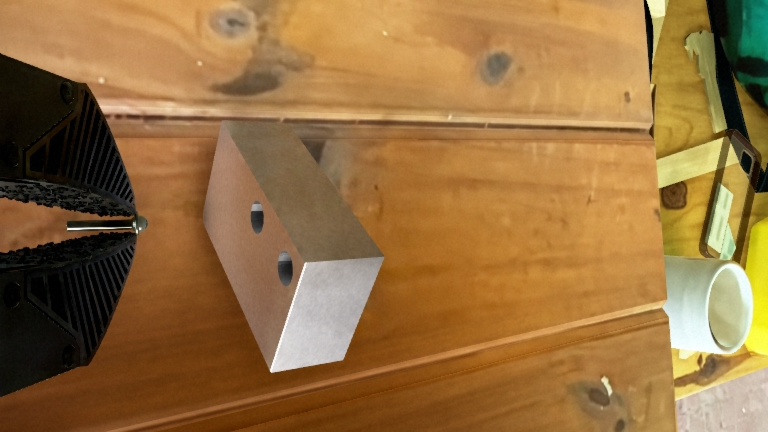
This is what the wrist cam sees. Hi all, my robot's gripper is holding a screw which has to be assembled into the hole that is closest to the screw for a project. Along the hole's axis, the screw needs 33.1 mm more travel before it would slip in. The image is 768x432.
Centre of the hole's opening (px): (257, 217)
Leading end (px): (147, 223)
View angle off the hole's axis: 68°
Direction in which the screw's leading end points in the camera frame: [0.93, -0.03, 0.37]
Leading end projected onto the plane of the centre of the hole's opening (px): (248, 220)
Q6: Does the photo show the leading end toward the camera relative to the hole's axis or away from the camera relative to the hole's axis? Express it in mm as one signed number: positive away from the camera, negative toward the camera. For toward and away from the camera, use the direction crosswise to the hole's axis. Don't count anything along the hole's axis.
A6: 7
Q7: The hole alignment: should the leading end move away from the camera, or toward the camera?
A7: Toward
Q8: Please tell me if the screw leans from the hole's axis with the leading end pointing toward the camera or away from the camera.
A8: Toward
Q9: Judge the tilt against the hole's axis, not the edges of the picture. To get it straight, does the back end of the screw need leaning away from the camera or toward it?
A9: Toward the camera
